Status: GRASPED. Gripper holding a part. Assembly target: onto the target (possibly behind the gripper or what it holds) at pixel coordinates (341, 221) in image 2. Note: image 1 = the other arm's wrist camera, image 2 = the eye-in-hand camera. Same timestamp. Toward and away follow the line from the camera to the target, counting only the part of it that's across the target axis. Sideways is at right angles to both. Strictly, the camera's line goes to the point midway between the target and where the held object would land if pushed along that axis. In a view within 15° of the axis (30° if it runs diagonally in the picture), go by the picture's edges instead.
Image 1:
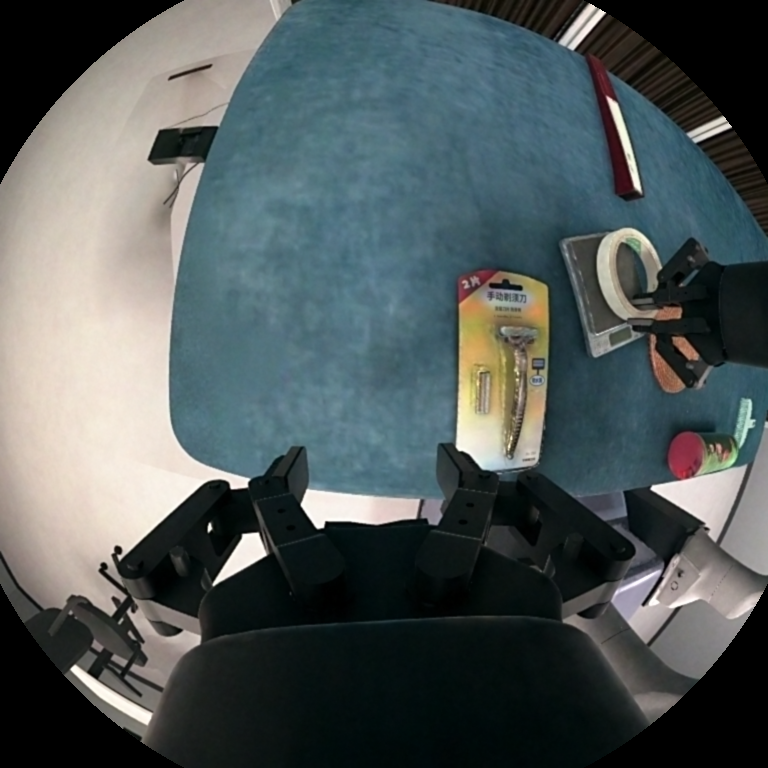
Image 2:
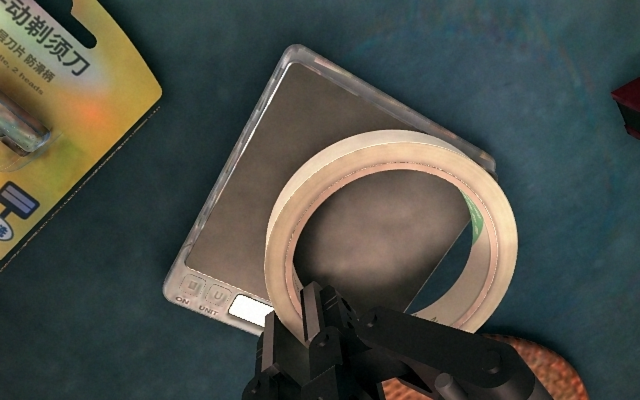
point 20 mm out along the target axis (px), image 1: (627, 277)
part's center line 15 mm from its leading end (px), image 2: (390, 260)
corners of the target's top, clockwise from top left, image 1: (569, 240), (626, 232), (648, 314), (595, 336)
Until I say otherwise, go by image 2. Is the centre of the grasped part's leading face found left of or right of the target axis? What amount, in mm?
right, 12 mm
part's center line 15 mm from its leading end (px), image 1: (636, 274)
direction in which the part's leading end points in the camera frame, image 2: [-0.07, -0.36, 0.93]
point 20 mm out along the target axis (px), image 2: (349, 243)
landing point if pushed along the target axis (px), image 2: (380, 238)
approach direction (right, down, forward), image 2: [-0.11, -0.38, 0.92]
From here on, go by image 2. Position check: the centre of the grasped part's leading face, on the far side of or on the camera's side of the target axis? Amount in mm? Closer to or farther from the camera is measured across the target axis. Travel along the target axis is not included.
far side, 14 mm
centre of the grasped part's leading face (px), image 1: (627, 275)
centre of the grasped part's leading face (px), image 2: (383, 243)
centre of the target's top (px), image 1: (614, 279)
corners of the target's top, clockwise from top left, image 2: (291, 54), (503, 176), (379, 349), (179, 266)
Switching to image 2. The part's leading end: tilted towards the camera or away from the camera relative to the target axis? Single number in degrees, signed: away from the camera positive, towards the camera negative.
2
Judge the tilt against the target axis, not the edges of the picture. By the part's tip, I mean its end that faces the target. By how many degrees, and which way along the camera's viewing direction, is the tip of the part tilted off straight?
2° away from the camera
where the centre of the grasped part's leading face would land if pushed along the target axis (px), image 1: (623, 276)
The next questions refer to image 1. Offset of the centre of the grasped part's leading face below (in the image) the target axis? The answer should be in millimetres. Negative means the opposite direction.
-2
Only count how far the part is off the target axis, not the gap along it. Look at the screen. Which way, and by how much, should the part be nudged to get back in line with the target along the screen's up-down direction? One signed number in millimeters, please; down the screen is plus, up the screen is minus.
+2 mm
